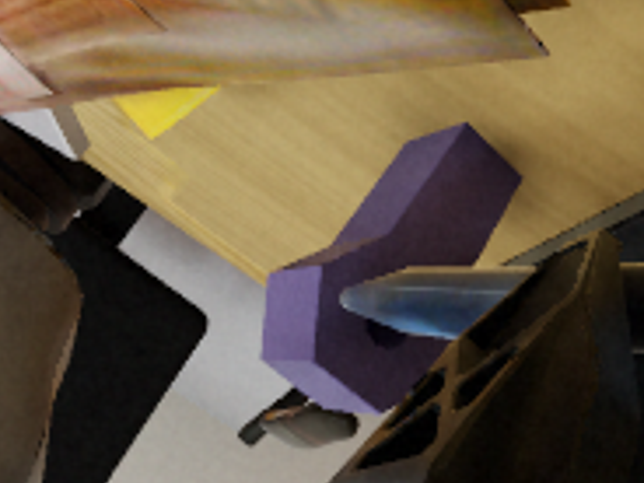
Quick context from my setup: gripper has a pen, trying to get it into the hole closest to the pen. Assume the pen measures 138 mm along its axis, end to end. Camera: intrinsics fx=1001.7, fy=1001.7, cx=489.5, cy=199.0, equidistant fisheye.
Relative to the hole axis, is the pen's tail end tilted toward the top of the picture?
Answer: no
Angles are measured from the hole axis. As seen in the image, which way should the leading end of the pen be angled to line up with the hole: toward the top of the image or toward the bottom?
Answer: bottom
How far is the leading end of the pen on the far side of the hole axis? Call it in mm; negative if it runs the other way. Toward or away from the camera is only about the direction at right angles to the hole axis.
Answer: -8
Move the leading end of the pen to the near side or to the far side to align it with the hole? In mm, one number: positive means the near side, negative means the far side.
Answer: -8
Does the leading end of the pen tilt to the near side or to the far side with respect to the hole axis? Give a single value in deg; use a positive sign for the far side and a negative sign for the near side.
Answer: 2
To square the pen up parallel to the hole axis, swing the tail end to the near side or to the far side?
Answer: far side
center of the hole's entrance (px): (388, 322)
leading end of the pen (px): (350, 298)
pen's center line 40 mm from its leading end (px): (480, 300)
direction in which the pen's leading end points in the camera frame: [-0.55, 0.08, 0.83]
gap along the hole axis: 2 mm
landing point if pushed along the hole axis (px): (346, 299)
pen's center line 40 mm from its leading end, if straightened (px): (487, 286)
